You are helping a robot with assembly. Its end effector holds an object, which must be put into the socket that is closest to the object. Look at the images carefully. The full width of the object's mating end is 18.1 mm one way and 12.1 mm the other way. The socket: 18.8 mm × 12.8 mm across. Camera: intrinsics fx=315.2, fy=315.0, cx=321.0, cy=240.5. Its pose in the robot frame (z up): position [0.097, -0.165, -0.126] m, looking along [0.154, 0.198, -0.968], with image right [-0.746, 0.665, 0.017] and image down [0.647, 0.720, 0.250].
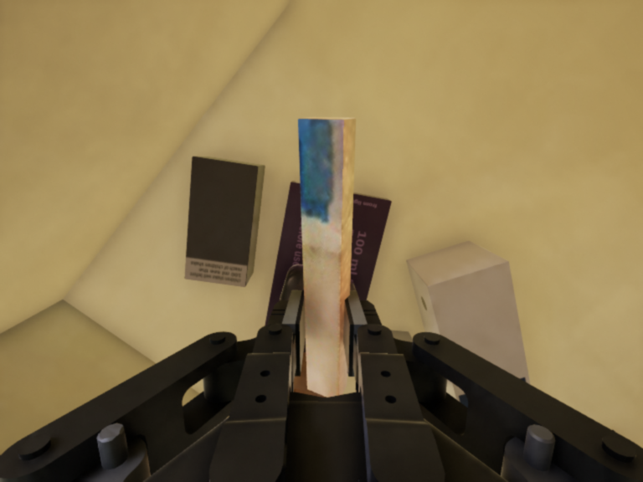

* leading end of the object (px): x=327, y=387
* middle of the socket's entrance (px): x=311, y=401
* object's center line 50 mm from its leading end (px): x=327, y=308
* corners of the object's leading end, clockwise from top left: x=317, y=373, x=347, y=385, x=338, y=402, x=306, y=389
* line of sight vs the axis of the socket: 50°
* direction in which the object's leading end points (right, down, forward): [0.00, 0.92, 0.40]
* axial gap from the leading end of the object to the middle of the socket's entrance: 5.0 mm
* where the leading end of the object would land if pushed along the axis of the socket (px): x=324, y=395
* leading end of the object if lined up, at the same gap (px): x=313, y=392

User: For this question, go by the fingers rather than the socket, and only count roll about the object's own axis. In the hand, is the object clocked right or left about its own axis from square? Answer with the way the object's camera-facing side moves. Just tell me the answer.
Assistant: left

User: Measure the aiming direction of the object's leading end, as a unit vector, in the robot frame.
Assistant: [0.65, 0.74, -0.16]

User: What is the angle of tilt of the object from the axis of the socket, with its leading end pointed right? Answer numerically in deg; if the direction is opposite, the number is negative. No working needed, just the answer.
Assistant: 13

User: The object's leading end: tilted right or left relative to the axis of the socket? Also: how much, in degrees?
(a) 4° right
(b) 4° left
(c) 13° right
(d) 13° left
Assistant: c

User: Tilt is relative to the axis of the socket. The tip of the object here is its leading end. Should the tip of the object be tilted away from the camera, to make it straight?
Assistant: No

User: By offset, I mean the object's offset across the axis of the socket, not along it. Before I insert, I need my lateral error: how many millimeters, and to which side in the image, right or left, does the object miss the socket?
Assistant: 5.6 mm, right

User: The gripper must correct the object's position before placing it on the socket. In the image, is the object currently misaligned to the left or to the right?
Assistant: To the right

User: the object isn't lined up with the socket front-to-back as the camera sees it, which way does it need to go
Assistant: forward, toward the camera

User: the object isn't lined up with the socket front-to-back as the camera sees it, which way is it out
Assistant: back, away from the camera

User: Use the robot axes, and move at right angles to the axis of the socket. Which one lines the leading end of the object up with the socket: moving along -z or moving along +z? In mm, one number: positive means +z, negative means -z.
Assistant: 6.3

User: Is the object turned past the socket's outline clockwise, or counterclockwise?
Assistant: clockwise

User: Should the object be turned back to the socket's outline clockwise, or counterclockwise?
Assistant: counterclockwise

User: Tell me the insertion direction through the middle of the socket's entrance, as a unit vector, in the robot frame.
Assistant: [0.84, 0.54, 0.00]

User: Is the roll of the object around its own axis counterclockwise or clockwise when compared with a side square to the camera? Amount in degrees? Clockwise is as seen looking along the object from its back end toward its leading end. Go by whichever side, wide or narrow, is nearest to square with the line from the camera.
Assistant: clockwise, 25°
